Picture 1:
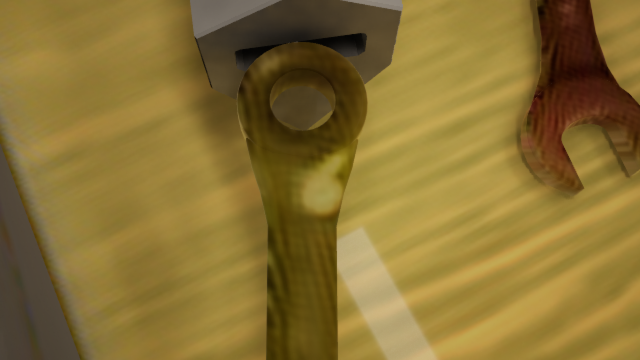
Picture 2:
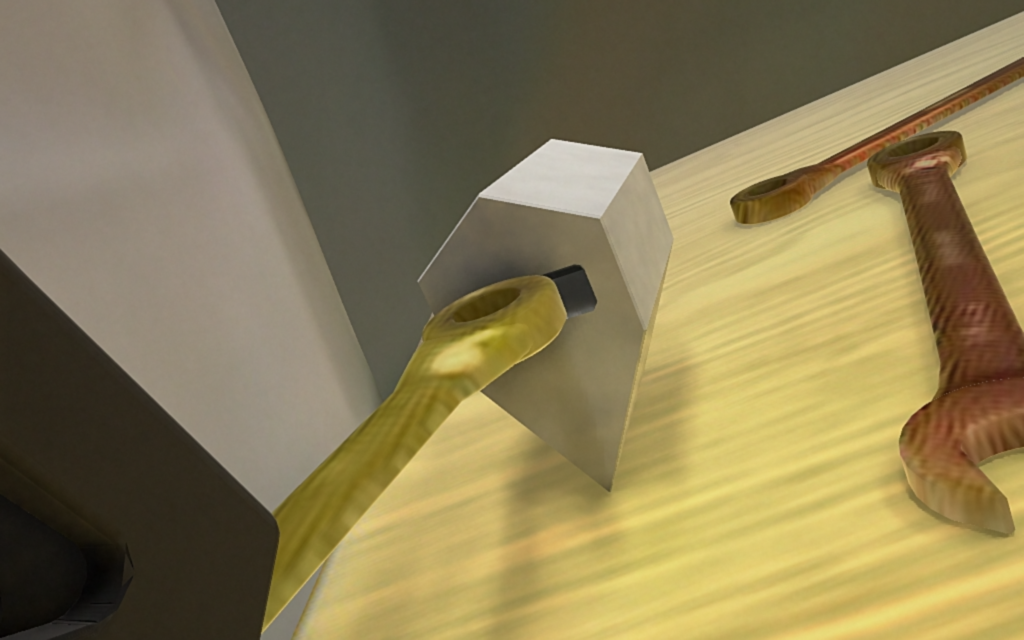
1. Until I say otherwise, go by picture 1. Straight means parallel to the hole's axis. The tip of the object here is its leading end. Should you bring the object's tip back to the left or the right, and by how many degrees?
The left, 8°
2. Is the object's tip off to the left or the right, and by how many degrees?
The right, 8°
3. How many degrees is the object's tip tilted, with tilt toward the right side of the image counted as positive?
8°
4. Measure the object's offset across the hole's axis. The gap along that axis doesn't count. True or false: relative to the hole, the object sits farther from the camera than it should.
False
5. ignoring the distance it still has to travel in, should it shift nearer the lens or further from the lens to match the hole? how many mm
further from the lens, 2.2 mm
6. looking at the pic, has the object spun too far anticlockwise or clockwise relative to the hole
clockwise
